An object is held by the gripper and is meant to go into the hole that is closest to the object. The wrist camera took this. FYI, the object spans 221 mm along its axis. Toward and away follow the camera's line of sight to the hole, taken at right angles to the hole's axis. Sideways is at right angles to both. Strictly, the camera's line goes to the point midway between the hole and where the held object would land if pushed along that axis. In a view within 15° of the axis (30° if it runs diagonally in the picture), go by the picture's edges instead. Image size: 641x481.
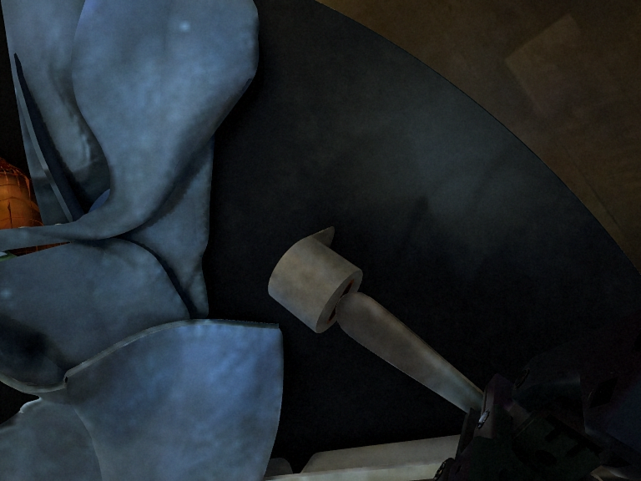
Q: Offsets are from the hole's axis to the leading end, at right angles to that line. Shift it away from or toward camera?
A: Away
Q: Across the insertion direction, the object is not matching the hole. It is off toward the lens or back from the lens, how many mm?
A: Toward the lens, 5.2 mm.
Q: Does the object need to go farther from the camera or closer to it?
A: Farther from the camera, by 5.2 mm.
